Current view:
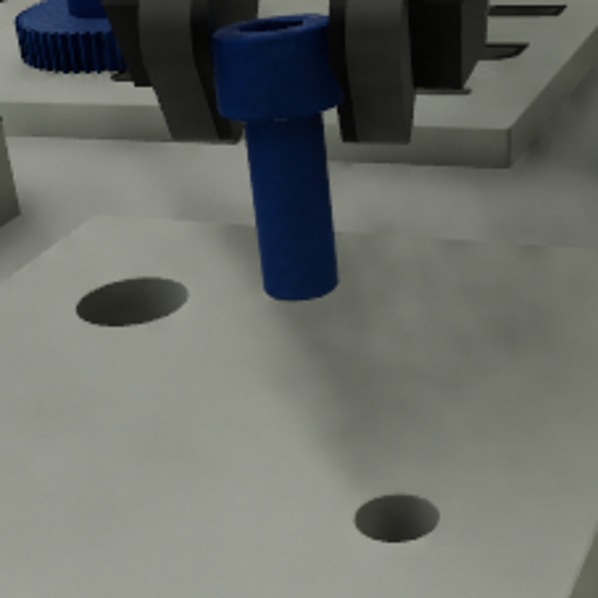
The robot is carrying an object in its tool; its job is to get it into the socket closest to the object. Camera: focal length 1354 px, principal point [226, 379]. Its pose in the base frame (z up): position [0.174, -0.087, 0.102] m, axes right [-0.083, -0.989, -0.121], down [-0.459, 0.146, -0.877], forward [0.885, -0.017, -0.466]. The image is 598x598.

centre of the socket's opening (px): [396, 516]
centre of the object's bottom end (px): [301, 289]
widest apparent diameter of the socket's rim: 83 px
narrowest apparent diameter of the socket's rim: 46 px
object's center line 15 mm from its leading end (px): [286, 146]
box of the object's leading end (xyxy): [264, 276, 339, 302]
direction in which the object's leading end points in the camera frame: [0.12, 0.92, 0.38]
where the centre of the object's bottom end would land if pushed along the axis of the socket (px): [322, 491]
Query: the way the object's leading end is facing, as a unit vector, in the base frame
[-0.09, 0.00, -1.00]
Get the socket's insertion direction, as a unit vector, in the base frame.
[0.00, 0.00, -1.00]
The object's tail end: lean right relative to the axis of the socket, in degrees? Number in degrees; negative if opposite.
0
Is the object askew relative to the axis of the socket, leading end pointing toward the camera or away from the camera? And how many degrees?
5° toward
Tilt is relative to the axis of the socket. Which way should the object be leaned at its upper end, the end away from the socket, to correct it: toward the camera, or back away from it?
Toward the camera
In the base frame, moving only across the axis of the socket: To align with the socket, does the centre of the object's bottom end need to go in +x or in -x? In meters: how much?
0.007 m -x
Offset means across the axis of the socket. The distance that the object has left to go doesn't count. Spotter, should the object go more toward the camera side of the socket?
Yes
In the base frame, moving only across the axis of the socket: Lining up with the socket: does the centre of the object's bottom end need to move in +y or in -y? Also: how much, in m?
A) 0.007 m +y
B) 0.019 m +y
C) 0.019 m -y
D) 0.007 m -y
D
